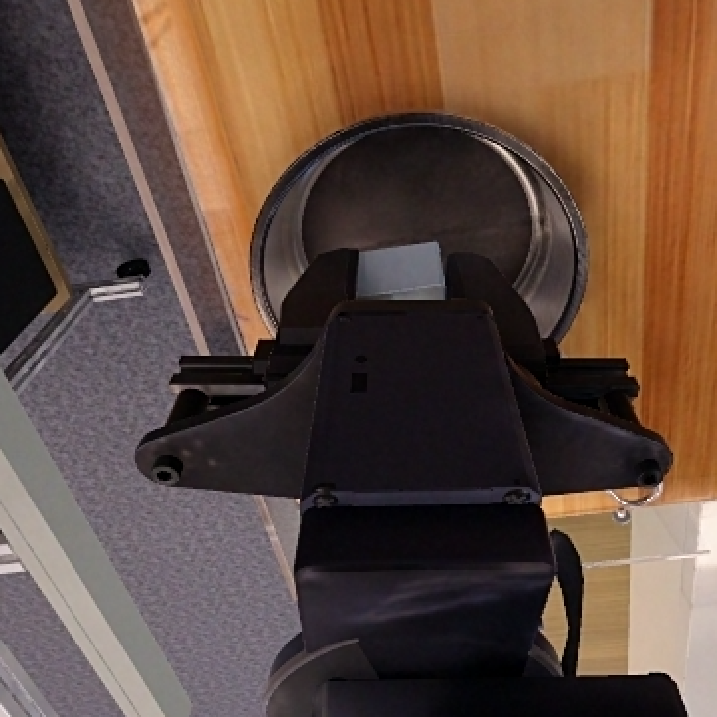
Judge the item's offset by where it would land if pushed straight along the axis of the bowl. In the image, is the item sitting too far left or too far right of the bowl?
Left
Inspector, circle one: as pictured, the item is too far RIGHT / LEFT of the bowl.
Left
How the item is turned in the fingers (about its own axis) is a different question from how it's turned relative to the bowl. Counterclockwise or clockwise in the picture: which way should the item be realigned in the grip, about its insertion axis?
clockwise
